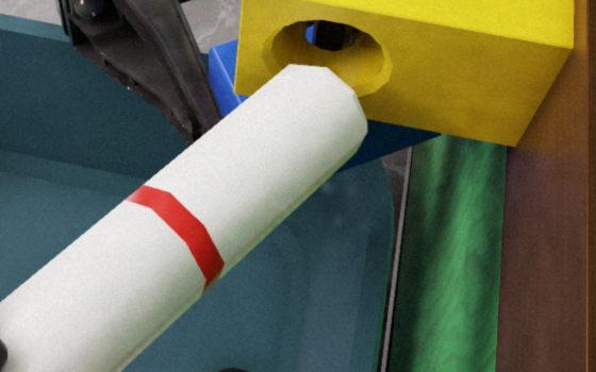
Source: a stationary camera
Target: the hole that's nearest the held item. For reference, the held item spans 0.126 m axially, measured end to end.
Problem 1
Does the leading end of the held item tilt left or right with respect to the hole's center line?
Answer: right
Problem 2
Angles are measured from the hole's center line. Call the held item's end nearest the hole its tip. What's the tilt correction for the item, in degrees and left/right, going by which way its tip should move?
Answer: 32° left
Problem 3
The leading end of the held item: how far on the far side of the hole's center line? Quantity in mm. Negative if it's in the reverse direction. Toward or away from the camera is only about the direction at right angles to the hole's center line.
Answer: 2.5
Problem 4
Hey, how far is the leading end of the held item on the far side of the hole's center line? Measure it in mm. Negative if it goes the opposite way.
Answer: 2.5
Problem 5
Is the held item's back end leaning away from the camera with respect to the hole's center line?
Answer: no
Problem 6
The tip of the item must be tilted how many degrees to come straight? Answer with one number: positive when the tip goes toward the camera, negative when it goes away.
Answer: +4°
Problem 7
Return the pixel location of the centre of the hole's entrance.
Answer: (326,61)
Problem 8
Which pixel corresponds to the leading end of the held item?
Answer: (330,102)
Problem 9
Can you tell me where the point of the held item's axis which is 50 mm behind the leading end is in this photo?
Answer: (120,285)
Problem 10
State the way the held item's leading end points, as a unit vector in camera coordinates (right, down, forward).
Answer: [0.69, -0.57, 0.45]
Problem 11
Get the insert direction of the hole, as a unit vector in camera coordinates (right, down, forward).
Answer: [0.20, -0.82, 0.53]
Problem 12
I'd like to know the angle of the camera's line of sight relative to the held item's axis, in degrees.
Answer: 58 degrees
